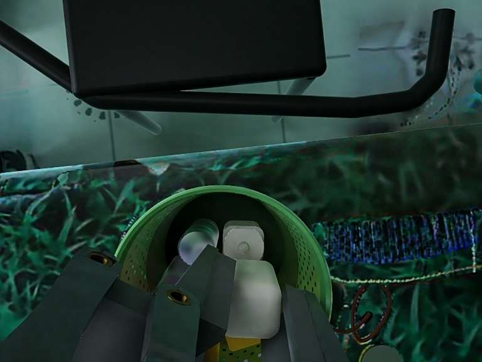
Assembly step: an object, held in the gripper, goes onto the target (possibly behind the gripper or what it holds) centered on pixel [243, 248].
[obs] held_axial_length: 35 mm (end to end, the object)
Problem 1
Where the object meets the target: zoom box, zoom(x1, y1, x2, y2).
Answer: zoom(180, 240, 290, 350)
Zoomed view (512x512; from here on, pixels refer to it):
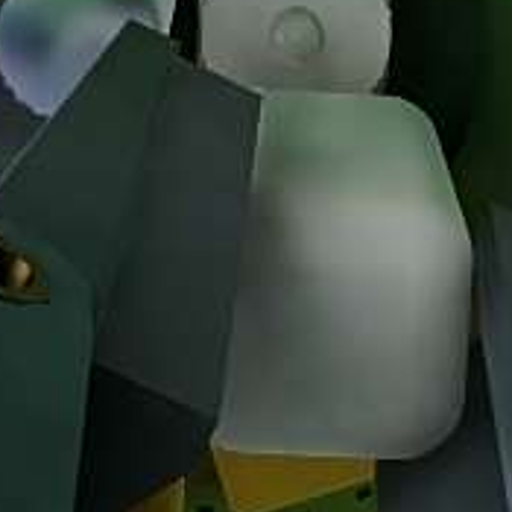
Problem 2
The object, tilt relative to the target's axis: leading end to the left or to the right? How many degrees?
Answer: 1 degree right
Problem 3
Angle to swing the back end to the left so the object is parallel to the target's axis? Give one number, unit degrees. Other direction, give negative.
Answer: -1
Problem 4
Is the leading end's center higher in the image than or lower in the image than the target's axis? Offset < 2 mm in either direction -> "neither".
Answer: lower
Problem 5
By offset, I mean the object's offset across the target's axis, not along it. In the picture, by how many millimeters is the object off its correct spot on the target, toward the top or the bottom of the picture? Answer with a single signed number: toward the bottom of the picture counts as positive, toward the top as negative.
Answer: +9 mm
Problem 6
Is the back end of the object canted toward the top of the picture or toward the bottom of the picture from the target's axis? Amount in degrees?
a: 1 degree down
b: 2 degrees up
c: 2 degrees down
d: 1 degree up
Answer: c
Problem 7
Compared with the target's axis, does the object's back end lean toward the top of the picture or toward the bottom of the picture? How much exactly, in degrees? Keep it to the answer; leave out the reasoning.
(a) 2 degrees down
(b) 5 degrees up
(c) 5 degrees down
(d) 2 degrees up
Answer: a
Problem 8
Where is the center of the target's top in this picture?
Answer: (297, 41)
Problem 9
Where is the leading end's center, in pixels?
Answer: (316, 201)
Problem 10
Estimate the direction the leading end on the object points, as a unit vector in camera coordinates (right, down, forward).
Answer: [0.00, -0.04, 1.00]
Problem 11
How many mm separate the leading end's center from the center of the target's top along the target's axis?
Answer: Can't tell exactly when looking along the axis: roughly 14 to 37 mm. A side view would settle it.
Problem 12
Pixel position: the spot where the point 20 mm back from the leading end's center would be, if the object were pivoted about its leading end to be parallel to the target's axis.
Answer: (326, 262)
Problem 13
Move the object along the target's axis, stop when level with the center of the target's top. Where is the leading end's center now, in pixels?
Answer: (305, 130)
